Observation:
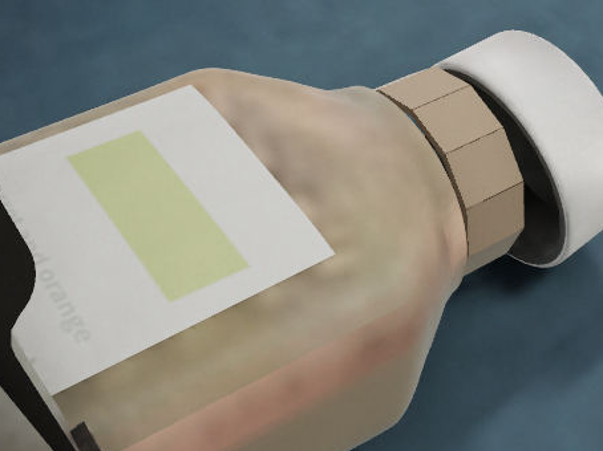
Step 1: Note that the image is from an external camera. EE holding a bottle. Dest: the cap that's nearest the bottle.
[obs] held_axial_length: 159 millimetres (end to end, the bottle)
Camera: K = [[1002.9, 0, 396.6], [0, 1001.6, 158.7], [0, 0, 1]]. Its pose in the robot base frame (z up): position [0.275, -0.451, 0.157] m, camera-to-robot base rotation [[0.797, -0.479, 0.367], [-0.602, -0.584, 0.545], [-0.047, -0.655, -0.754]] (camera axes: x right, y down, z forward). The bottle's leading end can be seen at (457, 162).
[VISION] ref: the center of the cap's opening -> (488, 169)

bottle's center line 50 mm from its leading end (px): (201, 282)
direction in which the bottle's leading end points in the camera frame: [0.81, -0.36, 0.46]
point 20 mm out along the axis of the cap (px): (398, 225)
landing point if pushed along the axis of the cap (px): (478, 150)
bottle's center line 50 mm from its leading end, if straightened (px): (211, 315)
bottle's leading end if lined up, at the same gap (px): (467, 182)
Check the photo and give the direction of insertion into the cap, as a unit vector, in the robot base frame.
[1.00, 0.00, 0.00]
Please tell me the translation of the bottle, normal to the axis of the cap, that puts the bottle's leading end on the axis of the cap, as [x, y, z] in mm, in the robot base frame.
[0.0, -2.8, -2.7]
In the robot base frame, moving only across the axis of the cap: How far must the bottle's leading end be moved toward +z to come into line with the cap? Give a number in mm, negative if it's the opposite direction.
-2.7
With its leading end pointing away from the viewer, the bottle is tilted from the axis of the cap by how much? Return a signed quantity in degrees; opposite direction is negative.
7
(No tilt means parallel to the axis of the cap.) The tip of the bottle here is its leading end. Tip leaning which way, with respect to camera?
Away from the camera.
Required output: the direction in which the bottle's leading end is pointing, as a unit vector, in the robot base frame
[0.99, -0.02, -0.15]
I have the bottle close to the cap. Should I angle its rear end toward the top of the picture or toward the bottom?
Bottom
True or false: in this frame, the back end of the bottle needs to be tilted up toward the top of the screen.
False
